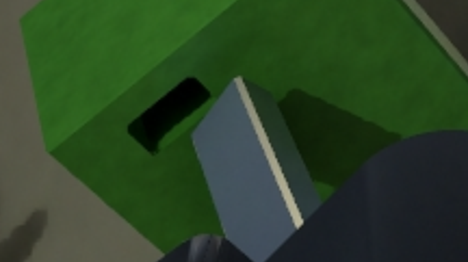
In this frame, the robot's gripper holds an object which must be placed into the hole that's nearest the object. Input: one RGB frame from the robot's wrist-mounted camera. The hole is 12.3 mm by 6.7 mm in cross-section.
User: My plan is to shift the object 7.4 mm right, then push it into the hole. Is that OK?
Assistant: Not yet. That move goes the wrong way. Roll the object 16.8° clockwise, as seen from its rear end. Shift the object 7.4 mm left. Then push it straight in.
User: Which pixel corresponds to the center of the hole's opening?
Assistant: (172,115)
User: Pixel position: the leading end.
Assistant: (229,115)
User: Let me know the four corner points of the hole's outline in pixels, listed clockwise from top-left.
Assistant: (123,128), (191,73), (220,102), (153,156)
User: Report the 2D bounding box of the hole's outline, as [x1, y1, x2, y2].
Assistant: [123, 73, 220, 156]
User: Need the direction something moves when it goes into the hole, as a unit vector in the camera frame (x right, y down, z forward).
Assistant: [-0.23, -0.43, 0.87]
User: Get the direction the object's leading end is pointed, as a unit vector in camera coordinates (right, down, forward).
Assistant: [-0.22, -0.44, 0.87]
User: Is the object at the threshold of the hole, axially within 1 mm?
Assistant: No
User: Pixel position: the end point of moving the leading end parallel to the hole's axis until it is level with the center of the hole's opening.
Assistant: (222,97)
